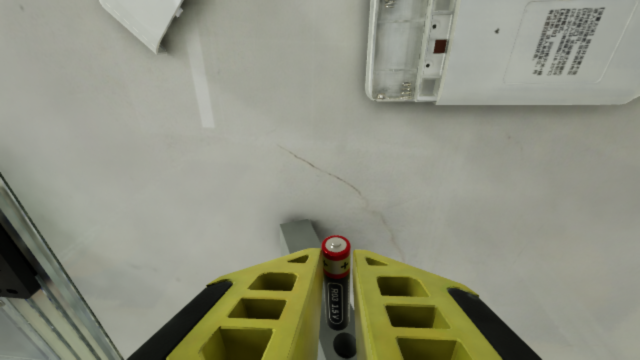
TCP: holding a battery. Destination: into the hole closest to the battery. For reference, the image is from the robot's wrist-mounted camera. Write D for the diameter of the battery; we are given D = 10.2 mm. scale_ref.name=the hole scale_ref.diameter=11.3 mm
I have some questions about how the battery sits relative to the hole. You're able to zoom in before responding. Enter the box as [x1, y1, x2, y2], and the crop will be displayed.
[250, 210, 400, 360]
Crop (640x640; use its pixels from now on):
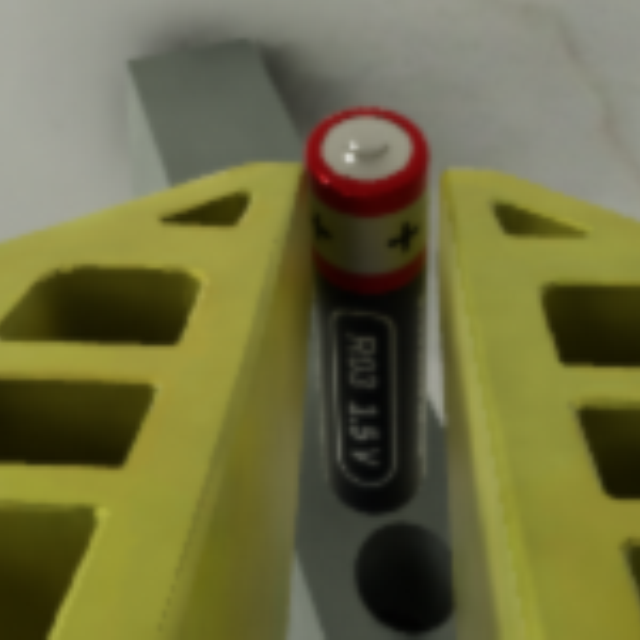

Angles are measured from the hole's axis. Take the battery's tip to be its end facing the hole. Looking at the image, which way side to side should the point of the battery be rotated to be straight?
Left

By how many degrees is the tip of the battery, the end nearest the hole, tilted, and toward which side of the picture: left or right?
5° to the right

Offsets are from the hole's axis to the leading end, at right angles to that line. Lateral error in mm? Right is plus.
-5.0 mm

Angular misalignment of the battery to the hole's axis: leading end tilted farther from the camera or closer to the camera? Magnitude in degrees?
Farther, 1°

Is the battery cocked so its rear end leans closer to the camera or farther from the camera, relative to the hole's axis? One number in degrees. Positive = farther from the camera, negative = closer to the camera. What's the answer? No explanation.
-1

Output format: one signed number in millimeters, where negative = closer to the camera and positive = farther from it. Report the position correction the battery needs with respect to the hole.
-1.1
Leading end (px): (374, 468)
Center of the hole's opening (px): (407, 576)
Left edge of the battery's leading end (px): (324, 459)
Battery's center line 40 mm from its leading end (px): (367, 178)
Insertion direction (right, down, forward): [-0.04, 0.87, 0.49]
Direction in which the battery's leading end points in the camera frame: [0.05, 0.87, 0.50]
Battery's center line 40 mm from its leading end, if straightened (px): (411, 178)
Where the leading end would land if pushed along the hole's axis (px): (363, 554)
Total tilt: 5°
